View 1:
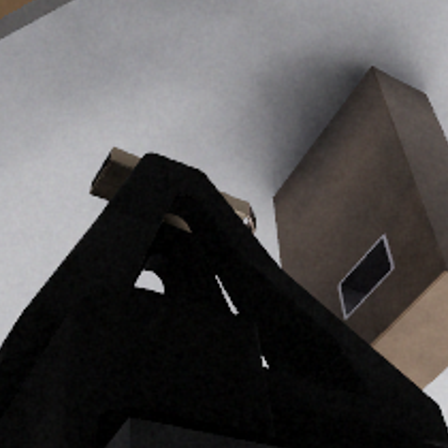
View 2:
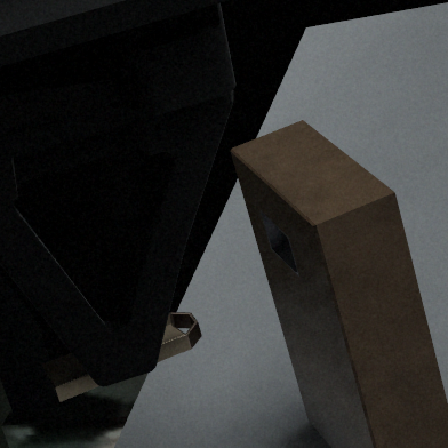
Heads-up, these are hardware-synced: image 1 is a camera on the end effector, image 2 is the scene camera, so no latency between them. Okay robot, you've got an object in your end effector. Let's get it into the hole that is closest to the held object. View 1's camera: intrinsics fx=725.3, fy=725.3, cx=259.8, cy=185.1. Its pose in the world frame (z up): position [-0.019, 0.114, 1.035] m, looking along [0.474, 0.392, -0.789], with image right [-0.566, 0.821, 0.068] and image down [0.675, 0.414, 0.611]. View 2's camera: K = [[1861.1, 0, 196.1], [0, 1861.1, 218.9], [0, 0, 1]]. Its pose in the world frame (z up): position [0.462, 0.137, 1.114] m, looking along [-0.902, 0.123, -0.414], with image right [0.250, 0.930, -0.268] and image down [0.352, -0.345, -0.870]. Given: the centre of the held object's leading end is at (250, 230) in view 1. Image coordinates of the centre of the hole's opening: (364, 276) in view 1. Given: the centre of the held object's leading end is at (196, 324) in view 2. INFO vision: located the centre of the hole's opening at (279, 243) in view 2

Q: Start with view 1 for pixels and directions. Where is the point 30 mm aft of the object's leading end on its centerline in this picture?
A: (133, 183)

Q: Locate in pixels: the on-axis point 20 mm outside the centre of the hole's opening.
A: (292, 248)

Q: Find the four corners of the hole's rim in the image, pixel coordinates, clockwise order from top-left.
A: (382, 237), (391, 268), (346, 316), (340, 284)

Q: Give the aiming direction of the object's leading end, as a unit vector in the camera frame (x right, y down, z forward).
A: [0.85, 0.37, 0.37]

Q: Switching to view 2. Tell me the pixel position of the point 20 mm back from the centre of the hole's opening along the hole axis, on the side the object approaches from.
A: (204, 274)

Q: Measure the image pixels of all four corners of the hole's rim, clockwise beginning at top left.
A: (261, 212), (287, 237), (298, 274), (271, 248)

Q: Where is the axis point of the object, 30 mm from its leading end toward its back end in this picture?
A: (80, 371)

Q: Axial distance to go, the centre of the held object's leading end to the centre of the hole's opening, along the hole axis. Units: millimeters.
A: 26.7 mm

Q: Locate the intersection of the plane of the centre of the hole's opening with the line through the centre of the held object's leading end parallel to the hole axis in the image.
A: (297, 282)

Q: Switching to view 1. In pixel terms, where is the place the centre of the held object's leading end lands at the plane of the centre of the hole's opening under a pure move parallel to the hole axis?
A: (344, 267)

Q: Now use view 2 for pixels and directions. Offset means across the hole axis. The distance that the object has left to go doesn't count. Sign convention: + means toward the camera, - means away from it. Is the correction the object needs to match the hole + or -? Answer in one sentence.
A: The correction is -.

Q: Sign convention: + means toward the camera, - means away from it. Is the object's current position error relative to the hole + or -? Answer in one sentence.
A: The error is +.

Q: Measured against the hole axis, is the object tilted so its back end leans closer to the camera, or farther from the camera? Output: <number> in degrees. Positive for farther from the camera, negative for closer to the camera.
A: 0.6

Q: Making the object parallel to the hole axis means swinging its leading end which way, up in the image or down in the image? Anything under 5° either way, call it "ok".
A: ok

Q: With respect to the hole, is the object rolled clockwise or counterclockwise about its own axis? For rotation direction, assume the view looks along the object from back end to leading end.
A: Clockwise

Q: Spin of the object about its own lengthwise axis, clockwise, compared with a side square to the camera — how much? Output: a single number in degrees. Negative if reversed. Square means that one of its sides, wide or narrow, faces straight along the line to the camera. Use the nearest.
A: 33.2

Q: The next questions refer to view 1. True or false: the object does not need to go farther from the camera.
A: True

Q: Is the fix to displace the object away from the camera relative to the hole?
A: No
